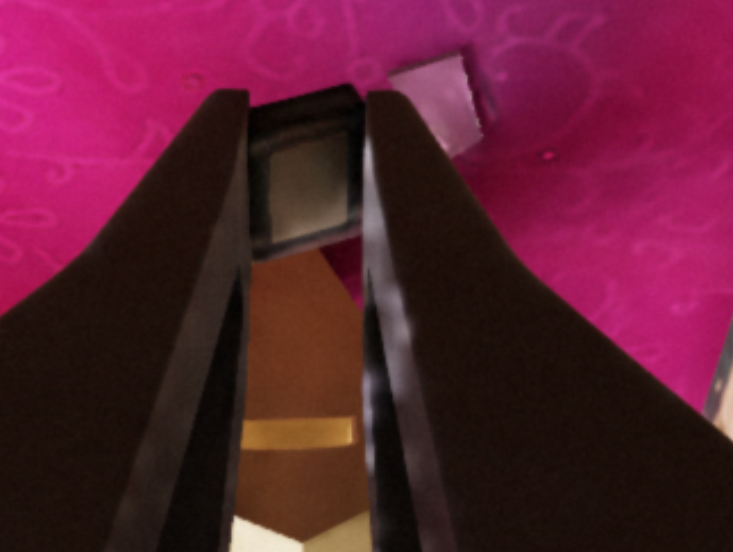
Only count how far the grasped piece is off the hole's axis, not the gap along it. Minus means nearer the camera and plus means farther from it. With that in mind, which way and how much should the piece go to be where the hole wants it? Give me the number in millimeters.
+2 mm
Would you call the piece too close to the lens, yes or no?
Yes
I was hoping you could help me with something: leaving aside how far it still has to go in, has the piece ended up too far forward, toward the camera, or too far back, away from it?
forward
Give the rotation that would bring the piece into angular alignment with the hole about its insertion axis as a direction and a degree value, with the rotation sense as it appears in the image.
clockwise 18 deg
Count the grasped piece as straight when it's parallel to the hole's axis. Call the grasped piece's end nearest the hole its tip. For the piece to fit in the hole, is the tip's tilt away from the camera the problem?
Yes
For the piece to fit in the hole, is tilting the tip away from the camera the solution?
No
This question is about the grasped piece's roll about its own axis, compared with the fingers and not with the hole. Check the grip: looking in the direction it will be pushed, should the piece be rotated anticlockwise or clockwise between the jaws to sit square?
It should be rotated clockwise between the jaws.
